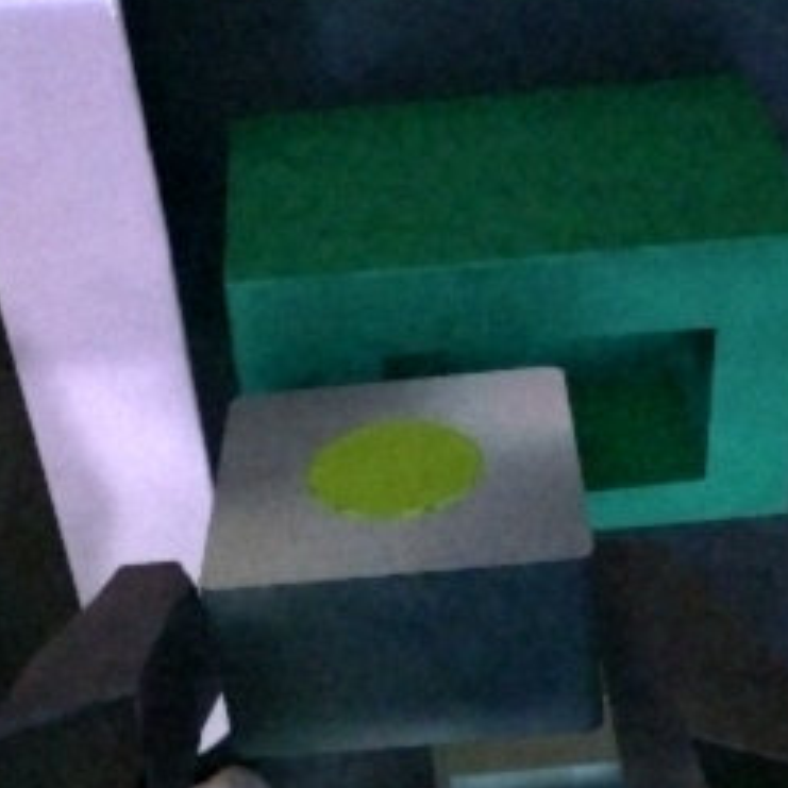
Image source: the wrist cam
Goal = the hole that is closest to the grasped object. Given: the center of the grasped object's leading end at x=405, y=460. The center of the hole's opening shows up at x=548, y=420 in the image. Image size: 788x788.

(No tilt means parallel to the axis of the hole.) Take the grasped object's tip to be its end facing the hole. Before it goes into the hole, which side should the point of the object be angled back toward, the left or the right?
It should be angled back toward the left.

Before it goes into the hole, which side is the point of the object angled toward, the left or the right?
It's angled toward the right.

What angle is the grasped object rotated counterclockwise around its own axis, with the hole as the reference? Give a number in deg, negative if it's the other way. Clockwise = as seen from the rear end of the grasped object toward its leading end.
3

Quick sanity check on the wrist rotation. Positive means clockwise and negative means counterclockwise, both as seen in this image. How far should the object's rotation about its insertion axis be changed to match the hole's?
3°

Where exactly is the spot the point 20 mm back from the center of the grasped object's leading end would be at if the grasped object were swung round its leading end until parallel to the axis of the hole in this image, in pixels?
x=418, y=576

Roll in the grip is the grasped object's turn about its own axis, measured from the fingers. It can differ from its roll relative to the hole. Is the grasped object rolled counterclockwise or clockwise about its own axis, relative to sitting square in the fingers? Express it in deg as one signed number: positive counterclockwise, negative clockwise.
6

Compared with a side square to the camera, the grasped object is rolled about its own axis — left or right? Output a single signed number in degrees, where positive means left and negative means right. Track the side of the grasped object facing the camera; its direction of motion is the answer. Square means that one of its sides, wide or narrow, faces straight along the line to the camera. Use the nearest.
6

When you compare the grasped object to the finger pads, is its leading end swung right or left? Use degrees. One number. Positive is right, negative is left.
0

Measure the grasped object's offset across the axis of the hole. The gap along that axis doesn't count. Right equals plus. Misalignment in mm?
-17.4 mm

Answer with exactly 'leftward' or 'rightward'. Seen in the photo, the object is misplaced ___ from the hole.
leftward

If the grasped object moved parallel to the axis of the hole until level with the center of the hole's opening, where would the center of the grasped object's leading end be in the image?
x=401, y=426

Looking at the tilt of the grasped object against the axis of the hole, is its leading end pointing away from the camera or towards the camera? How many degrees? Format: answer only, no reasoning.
away, 7 deg

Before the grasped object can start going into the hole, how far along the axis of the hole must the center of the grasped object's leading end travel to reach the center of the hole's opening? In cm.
0.66 cm

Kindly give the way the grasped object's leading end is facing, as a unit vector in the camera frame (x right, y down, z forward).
[0.02, -0.52, 0.85]

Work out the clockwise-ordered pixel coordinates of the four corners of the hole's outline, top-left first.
x=380, y=354, x=716, y=325, x=705, y=481, x=393, y=509

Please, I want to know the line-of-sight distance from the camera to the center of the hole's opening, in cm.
19.8 cm

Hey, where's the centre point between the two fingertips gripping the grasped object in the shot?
x=405, y=568
